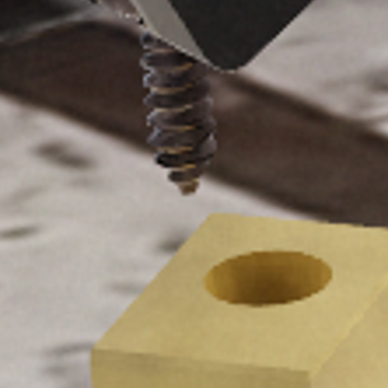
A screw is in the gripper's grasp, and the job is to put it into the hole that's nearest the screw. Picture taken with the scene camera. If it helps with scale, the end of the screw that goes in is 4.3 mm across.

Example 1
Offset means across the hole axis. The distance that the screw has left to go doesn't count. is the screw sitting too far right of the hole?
no
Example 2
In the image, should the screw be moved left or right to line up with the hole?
Right
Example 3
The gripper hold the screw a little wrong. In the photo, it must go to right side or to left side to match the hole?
Right side
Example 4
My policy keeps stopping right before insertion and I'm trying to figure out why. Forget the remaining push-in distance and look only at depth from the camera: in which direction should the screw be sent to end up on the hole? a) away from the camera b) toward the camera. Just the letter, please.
b
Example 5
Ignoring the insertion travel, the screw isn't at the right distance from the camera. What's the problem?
It's too far from the camera.
